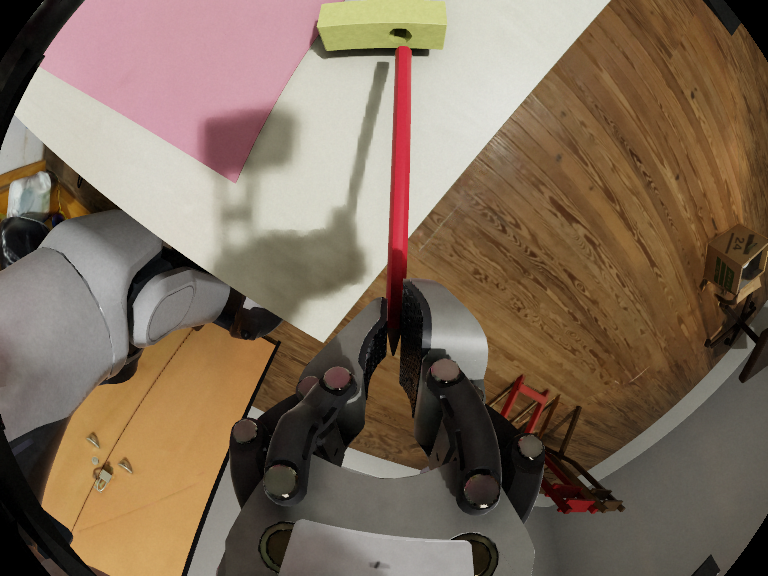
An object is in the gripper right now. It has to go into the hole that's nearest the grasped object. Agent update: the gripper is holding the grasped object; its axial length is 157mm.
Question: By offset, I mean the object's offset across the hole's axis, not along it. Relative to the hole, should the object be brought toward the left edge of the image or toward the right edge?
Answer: It should be brought toward the left edge.
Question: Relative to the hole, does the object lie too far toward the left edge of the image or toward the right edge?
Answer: It lies too far toward the right edge.
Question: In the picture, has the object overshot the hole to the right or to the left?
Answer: It has overshot to the right.
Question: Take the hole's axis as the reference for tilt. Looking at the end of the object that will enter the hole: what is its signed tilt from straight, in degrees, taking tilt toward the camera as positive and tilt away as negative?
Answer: -1.6°
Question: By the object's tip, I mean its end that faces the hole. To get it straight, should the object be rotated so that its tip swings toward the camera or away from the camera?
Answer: Toward the camera
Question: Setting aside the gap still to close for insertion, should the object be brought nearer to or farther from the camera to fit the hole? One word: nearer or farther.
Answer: nearer
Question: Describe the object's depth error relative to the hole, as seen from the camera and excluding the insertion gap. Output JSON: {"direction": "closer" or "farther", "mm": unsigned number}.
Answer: {"direction": "farther", "mm": 2}
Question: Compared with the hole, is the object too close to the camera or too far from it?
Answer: Too far
